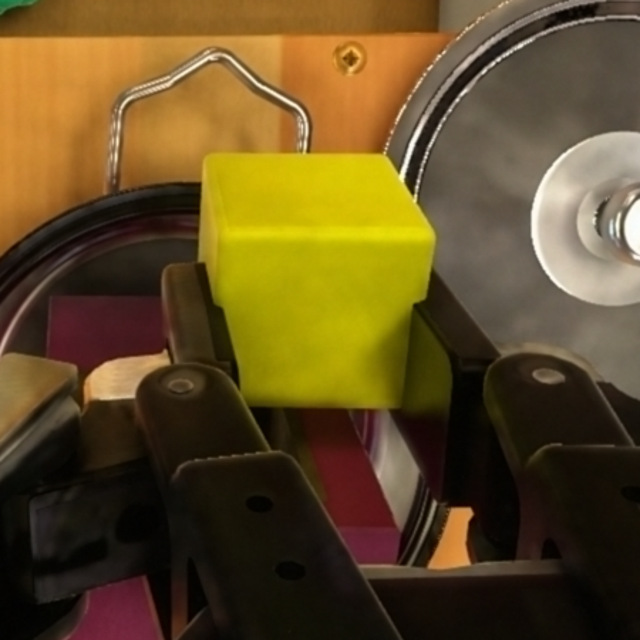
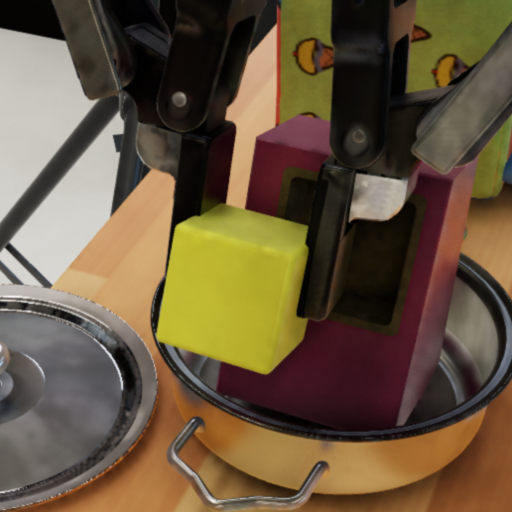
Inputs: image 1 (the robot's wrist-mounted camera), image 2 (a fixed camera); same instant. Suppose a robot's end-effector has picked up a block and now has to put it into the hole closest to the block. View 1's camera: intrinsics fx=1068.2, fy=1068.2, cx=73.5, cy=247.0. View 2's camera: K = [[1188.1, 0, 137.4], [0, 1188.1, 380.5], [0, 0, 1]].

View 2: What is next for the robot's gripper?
Tilt the block's tail end 3 degrees toward the bottom of the picture, pivoting on its leading end. Move the block 17.7 mm to the right and 4.9 mm toward the top of the picture. Then slide it straight in.
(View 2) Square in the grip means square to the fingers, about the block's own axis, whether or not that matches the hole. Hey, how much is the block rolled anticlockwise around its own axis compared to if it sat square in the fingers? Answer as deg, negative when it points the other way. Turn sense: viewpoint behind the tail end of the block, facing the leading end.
-1
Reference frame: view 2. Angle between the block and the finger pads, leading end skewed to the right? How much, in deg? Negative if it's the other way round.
+2
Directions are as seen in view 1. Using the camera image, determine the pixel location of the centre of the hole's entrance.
(187, 430)
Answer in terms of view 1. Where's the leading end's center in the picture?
(294, 357)
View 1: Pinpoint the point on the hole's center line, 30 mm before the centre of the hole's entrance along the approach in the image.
(198, 254)
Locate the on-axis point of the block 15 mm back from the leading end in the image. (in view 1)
(302, 273)
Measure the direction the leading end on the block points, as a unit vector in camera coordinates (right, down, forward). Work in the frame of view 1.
[0.01, 0.90, 0.45]
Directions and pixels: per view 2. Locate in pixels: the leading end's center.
(260, 271)
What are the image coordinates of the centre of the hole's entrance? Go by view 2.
(341, 251)
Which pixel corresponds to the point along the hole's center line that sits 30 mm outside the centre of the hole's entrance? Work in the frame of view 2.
(305, 285)
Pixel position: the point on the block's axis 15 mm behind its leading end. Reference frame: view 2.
(241, 286)
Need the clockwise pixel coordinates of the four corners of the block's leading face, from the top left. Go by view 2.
(217, 200), (329, 230), (303, 342), (196, 310)
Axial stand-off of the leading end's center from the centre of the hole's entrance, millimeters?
9.1 mm
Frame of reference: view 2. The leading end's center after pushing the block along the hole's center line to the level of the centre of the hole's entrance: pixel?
(272, 262)
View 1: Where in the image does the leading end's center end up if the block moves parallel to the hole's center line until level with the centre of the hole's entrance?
(288, 407)
